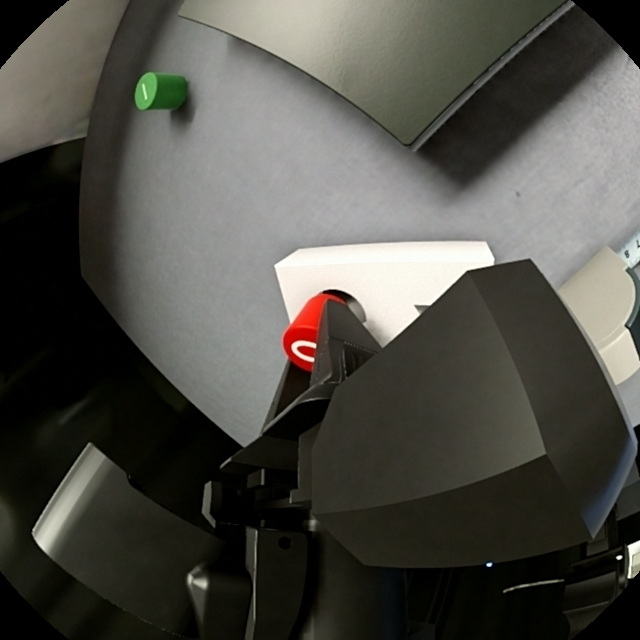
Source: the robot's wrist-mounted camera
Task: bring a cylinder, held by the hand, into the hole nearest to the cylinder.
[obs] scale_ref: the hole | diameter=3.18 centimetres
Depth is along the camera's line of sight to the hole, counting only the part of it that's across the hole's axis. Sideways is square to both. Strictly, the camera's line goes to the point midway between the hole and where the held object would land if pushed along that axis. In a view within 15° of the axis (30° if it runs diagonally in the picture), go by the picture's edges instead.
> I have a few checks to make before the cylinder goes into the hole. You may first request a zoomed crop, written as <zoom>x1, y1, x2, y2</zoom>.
<zoom>270, 250, 400, 380</zoom>
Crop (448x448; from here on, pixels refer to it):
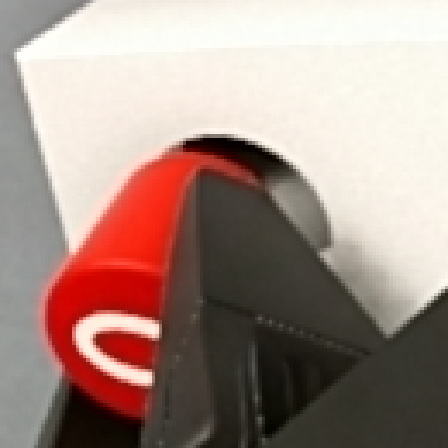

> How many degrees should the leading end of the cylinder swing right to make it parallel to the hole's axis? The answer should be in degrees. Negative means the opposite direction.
5

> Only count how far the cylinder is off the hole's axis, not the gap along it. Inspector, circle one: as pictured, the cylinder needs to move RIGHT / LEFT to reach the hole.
Right

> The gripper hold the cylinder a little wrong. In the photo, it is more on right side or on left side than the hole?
Left side
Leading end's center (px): (203, 229)
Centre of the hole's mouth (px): (232, 228)
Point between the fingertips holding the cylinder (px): (171, 257)
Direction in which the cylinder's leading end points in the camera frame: [0.33, -0.57, 0.75]
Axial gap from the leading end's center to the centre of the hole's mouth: 2 mm
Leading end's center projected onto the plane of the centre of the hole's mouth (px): (209, 222)
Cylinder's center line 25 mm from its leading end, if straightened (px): (132, 323)
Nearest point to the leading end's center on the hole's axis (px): (227, 236)
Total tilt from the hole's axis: 5°
